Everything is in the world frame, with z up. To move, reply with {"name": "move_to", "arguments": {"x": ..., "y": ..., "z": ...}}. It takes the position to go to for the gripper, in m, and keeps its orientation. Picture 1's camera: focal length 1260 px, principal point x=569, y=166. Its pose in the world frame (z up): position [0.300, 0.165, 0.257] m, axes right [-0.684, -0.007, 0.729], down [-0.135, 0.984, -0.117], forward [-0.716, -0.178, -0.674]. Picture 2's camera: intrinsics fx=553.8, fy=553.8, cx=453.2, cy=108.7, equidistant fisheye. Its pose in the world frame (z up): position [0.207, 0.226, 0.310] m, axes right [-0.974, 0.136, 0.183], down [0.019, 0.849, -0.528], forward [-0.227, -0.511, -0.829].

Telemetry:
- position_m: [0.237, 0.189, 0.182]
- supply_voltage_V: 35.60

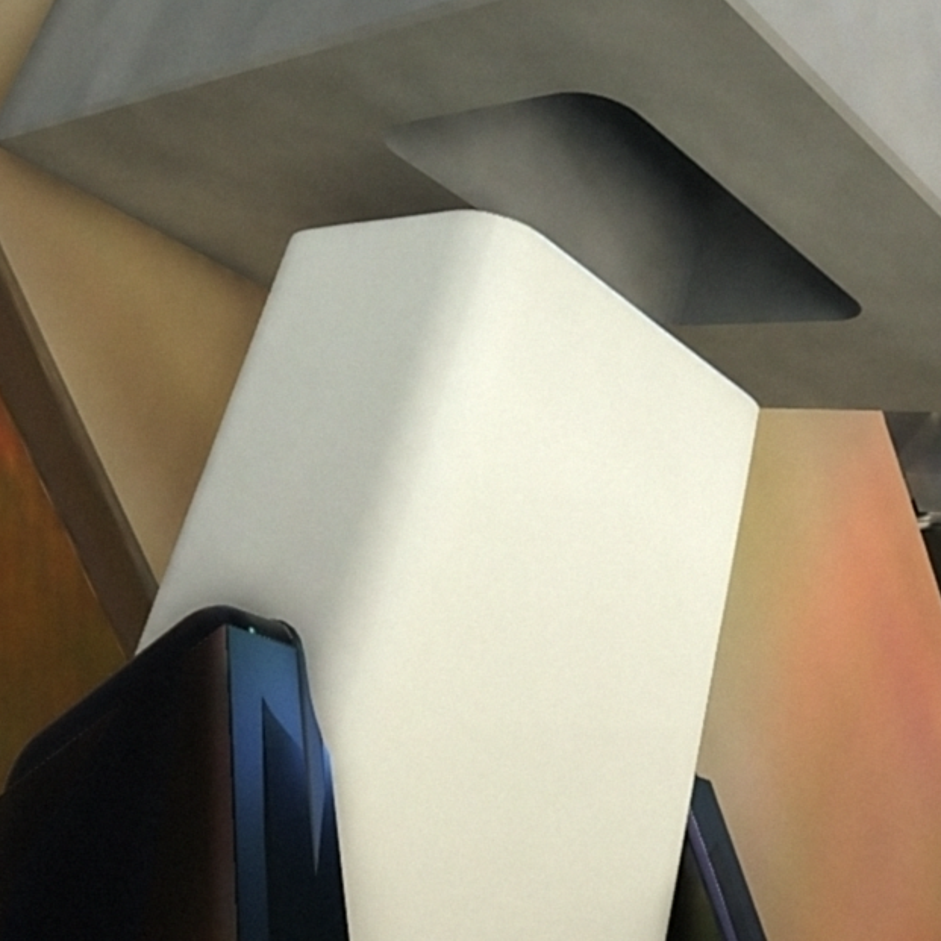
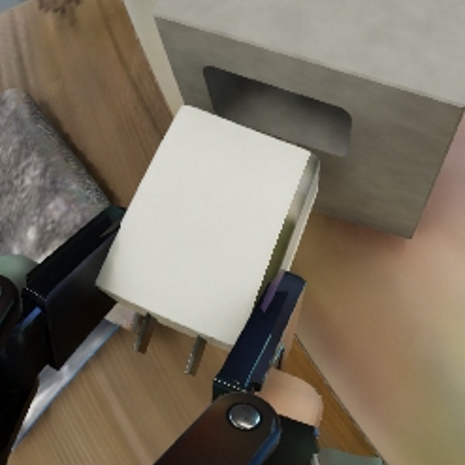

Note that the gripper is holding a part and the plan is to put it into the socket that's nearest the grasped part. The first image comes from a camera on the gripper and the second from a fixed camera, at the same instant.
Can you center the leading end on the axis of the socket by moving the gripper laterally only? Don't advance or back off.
{"name": "move_to", "arguments": {"x": 0.234, "y": 0.190, "z": 0.186}}
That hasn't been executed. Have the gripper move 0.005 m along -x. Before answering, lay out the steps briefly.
Now at [0.237, 0.189, 0.182]
Move by [-0.005, 0.000, 0.000]
x: 0.237 - 0.005 = 0.232
y: 0.189 + 0.000 = 0.189
z: 0.182 + 0.000 = 0.182
=> {"name": "move_to", "arguments": {"x": 0.232, "y": 0.189, "z": 0.182}}
